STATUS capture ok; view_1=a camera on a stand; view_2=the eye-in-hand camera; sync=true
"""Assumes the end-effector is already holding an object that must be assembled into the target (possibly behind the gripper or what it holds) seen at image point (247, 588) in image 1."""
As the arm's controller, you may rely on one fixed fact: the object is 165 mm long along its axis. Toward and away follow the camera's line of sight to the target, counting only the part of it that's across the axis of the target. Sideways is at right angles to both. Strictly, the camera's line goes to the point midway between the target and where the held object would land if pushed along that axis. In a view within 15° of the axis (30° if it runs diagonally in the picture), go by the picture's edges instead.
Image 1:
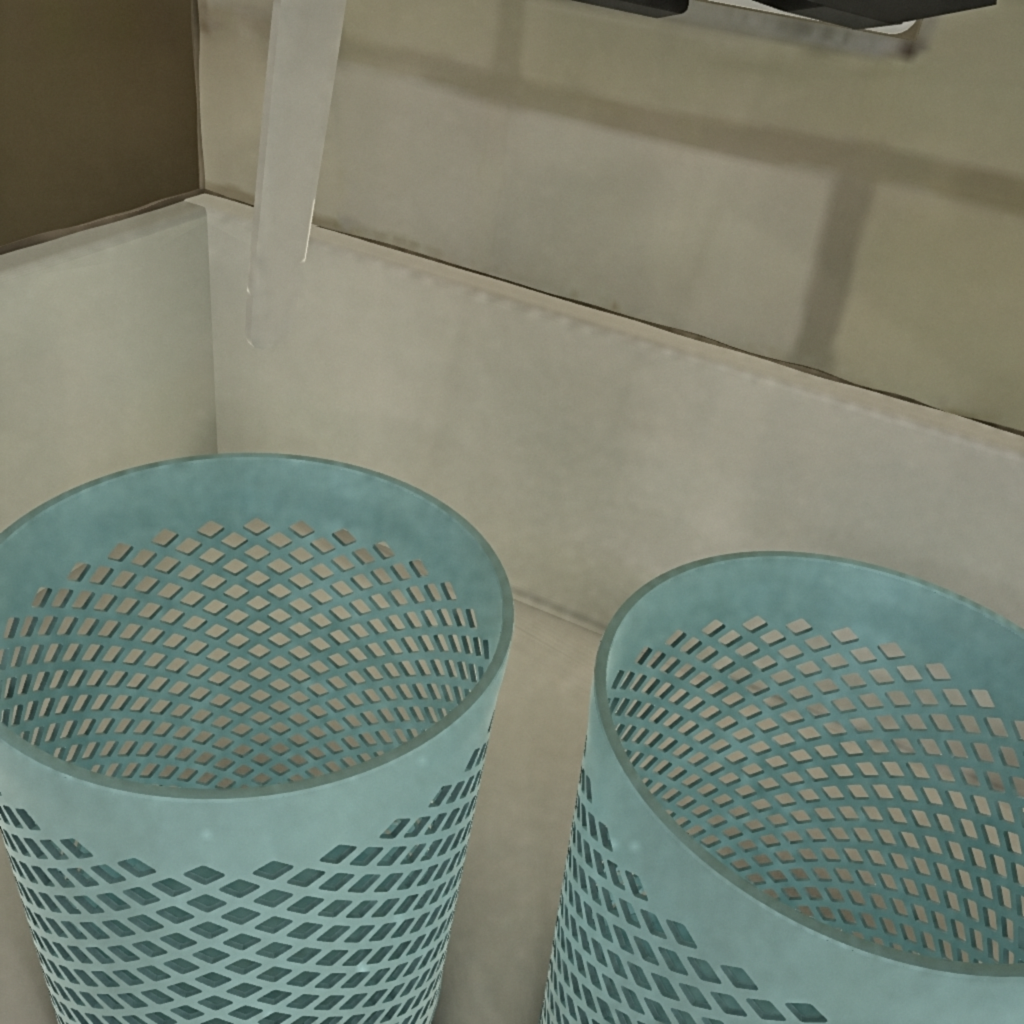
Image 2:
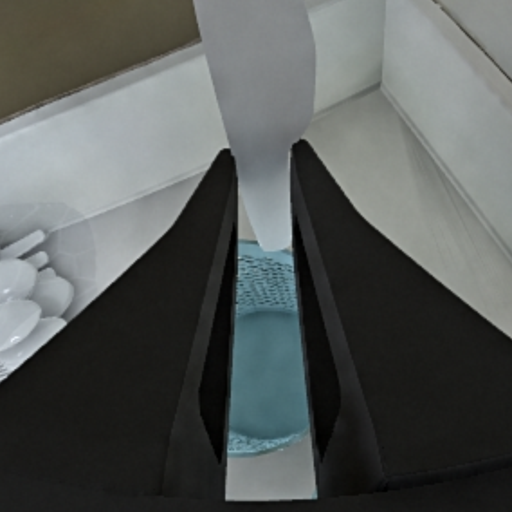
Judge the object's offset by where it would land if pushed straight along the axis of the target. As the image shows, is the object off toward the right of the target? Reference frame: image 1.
Yes

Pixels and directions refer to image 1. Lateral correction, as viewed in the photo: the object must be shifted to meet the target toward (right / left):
Left

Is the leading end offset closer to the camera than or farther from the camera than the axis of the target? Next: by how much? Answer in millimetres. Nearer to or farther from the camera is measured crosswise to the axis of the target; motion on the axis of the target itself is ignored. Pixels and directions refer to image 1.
farther, 37.1 mm

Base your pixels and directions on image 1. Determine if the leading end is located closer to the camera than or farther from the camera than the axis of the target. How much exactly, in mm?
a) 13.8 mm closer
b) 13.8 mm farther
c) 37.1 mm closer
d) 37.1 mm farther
d

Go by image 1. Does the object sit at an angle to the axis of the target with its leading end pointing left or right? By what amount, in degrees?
left, 7°

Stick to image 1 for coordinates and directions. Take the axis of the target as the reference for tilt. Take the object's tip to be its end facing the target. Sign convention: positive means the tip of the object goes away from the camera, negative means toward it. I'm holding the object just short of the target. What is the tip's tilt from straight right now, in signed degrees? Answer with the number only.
4

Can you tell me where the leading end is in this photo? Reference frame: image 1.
[266, 345]

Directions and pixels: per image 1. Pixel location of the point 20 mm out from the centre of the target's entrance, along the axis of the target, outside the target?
[244, 489]

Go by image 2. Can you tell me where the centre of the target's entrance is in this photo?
[232, 345]

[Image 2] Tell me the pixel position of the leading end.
[276, 247]

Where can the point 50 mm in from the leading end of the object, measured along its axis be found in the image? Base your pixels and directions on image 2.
[272, 209]

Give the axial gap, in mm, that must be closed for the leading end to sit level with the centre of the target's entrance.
27.8 mm

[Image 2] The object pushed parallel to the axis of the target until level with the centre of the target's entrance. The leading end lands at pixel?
[284, 269]

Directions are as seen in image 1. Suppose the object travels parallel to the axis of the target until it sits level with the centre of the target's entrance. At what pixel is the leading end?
[268, 473]

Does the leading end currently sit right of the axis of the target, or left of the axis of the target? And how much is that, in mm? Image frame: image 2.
right, 33.6 mm

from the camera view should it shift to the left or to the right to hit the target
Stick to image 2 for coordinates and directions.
to the left
